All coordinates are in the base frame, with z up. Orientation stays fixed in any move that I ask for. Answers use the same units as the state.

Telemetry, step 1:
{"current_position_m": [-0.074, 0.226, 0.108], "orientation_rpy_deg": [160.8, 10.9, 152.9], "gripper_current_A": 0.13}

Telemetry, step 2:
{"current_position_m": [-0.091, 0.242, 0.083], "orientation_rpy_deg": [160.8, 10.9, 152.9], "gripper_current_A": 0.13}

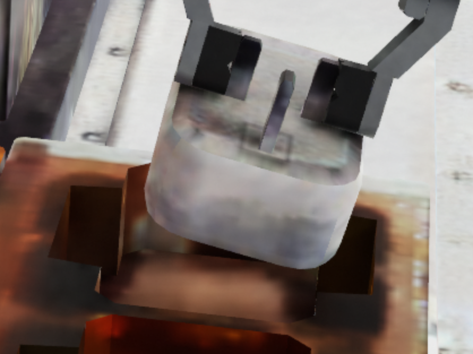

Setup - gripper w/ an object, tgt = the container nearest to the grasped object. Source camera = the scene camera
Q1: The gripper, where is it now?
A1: [-0.091, 0.242, 0.083]
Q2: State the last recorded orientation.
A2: [160.8, 10.9, 152.9]
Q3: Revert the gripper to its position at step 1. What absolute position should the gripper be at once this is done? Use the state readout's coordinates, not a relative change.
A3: [-0.074, 0.226, 0.108]
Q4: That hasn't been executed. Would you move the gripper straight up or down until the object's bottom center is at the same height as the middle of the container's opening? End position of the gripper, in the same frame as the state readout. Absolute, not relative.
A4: [-0.091, 0.242, 0.066]
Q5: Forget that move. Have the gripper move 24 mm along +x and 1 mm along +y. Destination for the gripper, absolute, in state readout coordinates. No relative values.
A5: [-0.067, 0.243, 0.083]
